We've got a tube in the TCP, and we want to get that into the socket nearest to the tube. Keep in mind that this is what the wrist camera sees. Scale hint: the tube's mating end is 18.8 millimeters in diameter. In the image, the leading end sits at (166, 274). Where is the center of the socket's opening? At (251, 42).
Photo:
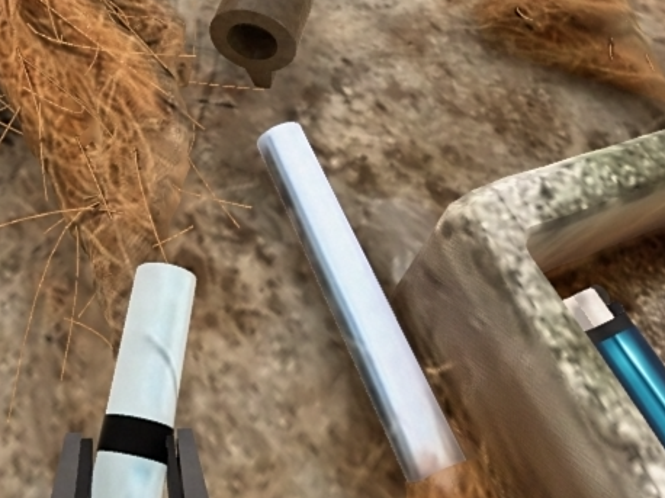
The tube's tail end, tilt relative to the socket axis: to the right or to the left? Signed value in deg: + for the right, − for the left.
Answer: 11
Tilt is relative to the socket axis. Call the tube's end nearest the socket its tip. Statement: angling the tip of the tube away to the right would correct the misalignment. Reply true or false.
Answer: true
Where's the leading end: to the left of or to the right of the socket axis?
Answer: Right
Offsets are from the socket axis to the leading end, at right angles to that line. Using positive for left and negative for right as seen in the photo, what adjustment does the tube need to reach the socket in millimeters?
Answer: +2.0 mm
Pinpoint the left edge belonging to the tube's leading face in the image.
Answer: (137, 267)
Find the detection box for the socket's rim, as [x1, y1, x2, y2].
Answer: [226, 23, 277, 60]
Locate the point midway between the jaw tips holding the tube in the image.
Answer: (129, 456)
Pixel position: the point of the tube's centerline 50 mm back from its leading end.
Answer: (133, 455)
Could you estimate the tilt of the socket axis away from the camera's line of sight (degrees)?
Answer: 50°
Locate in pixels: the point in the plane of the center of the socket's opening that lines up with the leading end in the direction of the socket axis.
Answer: (256, 44)
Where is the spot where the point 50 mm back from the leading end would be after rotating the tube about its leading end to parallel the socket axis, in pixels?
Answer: (100, 444)
